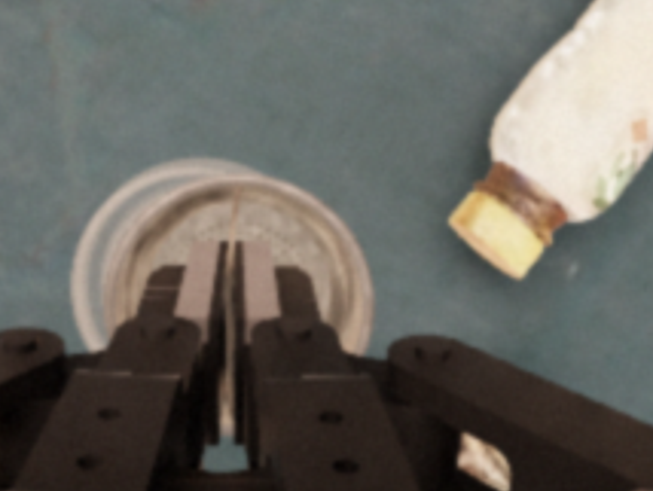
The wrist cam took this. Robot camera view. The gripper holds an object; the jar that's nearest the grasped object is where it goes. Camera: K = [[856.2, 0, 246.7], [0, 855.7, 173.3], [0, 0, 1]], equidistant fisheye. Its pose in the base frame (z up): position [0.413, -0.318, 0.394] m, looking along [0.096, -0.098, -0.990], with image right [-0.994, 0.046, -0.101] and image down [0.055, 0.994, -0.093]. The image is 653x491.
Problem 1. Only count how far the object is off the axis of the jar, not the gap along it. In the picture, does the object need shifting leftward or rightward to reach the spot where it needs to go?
It needs shifting leftward.

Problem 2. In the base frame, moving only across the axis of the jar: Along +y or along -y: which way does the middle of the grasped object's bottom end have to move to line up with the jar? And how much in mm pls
-y, 0.7 mm

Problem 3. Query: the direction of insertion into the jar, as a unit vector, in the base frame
[0.00, 0.00, -1.00]

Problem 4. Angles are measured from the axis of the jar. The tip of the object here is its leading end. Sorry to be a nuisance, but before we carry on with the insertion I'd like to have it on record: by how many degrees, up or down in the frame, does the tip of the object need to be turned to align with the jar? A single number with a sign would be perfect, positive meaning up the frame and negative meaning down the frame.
-9°

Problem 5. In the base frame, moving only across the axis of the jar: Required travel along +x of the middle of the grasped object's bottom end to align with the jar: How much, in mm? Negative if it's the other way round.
15.9

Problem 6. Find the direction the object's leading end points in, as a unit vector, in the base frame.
[0.10, -0.17, -0.98]

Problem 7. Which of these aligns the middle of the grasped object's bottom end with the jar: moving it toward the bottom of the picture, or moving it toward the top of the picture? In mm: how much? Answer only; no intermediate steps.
0.0 mm

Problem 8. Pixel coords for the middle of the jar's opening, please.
(185, 288)

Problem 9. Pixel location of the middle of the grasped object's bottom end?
(239, 294)

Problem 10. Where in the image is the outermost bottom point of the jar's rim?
(185, 398)

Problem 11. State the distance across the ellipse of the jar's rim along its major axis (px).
221 px

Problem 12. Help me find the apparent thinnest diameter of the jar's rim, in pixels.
213 px

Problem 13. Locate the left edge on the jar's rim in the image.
(78, 286)

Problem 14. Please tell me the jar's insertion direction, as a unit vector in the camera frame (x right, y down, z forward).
[0.10, 0.09, 0.99]

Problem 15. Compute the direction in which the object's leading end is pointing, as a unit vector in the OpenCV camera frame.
[-0.01, -0.07, 1.00]

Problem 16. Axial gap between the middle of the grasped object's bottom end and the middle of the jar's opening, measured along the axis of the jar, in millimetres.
Hard to tell when looking along the axis: about 23 to 44 mm. A side view would settle it.

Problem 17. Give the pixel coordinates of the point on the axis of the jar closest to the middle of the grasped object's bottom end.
(162, 293)

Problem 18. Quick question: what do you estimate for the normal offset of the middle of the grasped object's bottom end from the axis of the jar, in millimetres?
15.9 mm
